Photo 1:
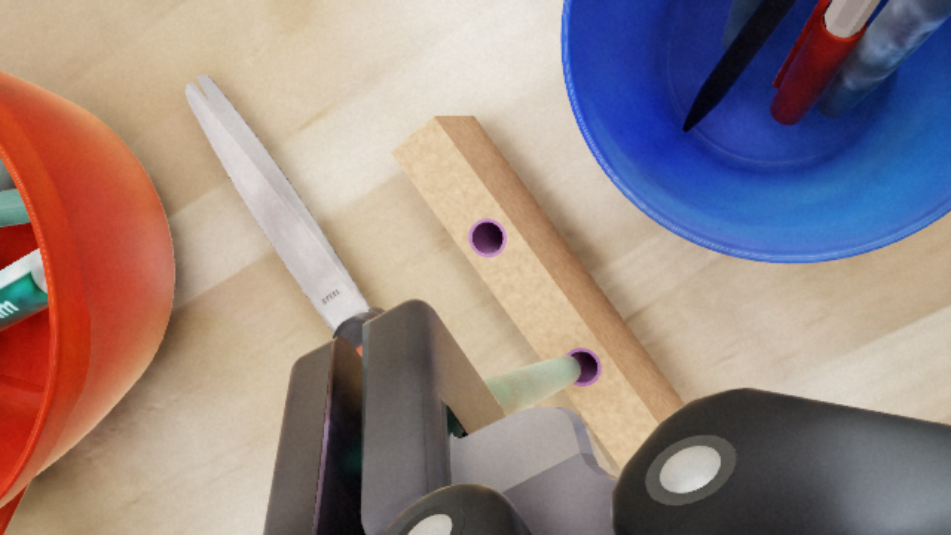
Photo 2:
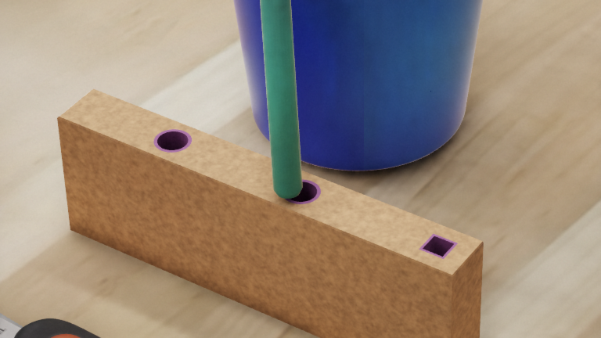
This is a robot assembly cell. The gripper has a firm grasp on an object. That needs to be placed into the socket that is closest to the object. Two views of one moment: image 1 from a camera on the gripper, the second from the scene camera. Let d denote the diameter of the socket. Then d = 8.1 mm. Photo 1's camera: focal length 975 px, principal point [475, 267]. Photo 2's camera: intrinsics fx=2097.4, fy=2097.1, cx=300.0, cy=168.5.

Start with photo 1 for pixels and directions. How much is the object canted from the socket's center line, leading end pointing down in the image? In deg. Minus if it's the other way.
11.7
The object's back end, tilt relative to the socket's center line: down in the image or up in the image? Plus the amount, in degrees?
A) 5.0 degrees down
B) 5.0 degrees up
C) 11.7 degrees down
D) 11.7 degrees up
D
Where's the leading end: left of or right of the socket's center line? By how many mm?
Left, 4 mm
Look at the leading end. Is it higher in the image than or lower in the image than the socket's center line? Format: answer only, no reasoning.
Lower
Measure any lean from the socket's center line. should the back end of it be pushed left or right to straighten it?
left
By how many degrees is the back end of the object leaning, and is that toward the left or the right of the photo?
1.8°, toward the right.
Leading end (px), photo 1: [566, 369]
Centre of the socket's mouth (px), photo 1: [581, 367]
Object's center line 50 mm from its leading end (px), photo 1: [535, 382]
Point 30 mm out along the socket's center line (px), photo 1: [561, 400]
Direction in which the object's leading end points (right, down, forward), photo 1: [0.22, 0.05, 0.97]
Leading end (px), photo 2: [288, 193]
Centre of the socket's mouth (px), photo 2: [301, 191]
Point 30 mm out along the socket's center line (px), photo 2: [298, 95]
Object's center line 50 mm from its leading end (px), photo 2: [275, 8]
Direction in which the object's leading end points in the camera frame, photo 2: [0.06, 0.89, 0.45]
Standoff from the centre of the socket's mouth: 1 mm
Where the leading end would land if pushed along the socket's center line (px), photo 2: [288, 196]
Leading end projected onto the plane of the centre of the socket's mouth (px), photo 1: [567, 368]
